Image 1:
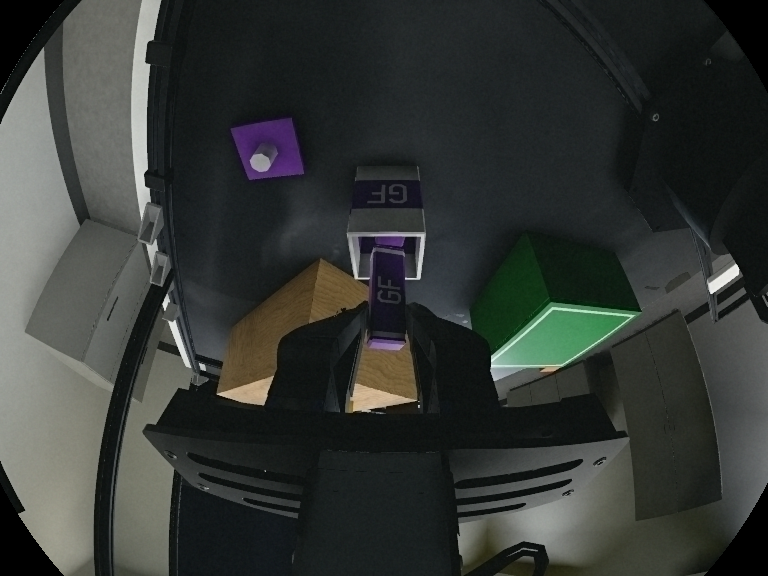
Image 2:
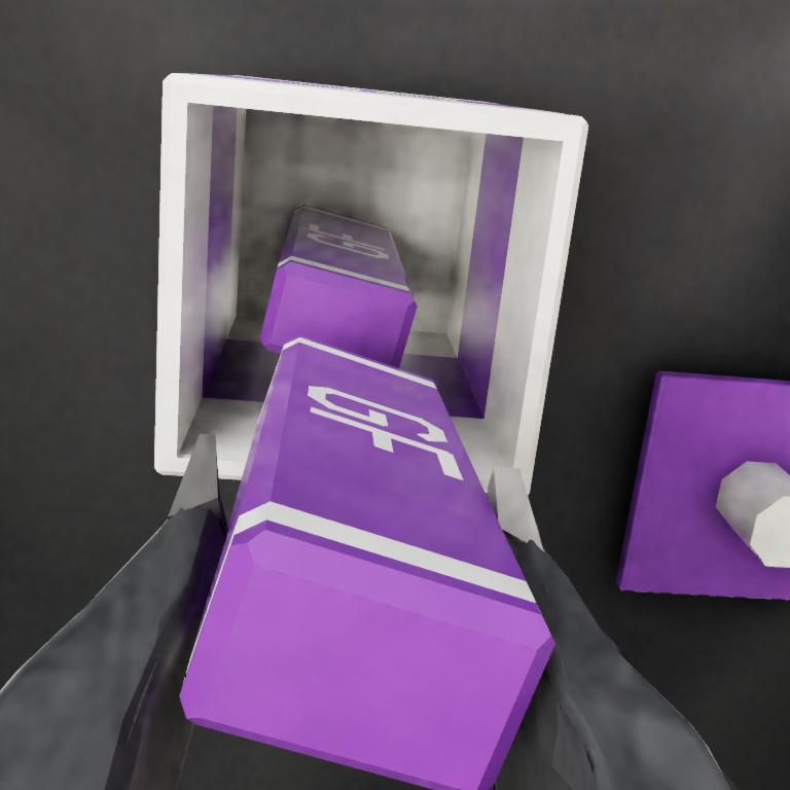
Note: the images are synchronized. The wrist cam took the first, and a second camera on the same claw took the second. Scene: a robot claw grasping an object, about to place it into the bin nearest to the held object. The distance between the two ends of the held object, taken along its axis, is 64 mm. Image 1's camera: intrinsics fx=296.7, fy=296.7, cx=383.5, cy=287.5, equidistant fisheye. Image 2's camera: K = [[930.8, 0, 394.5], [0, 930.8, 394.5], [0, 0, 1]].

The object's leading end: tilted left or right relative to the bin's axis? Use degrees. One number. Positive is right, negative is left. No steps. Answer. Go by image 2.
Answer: -1

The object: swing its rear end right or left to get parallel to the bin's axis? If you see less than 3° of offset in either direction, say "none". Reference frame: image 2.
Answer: none

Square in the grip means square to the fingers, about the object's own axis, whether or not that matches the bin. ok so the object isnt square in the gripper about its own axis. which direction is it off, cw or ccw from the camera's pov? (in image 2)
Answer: cw

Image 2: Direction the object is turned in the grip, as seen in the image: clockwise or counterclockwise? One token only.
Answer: clockwise

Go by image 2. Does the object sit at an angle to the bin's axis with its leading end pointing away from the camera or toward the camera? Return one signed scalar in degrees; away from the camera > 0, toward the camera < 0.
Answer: 5

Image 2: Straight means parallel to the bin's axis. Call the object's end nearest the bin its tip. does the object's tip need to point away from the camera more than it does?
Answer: no

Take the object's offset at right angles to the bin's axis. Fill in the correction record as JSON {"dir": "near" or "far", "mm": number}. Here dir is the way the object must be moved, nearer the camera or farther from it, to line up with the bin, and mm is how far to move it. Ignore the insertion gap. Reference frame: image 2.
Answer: {"dir": "near", "mm": 11.4}

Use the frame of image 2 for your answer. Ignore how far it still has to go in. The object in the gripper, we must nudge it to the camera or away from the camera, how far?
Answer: To the camera, 11.4 mm.
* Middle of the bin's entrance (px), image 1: (386, 258)
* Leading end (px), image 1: (387, 251)
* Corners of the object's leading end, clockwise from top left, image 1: (374, 243), (404, 248), (399, 259), (370, 255)
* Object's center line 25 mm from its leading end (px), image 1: (386, 284)
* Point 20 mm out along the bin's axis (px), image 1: (386, 282)
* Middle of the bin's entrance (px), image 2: (361, 306)
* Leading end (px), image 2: (349, 403)
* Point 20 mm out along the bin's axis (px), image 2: (366, 350)
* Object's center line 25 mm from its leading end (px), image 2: (354, 467)
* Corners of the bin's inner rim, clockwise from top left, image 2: (186, 101), (564, 140), (511, 481), (176, 458)
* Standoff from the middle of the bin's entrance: 3.7 mm
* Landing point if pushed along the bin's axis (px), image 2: (349, 394)
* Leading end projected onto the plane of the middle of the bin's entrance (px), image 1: (387, 247)
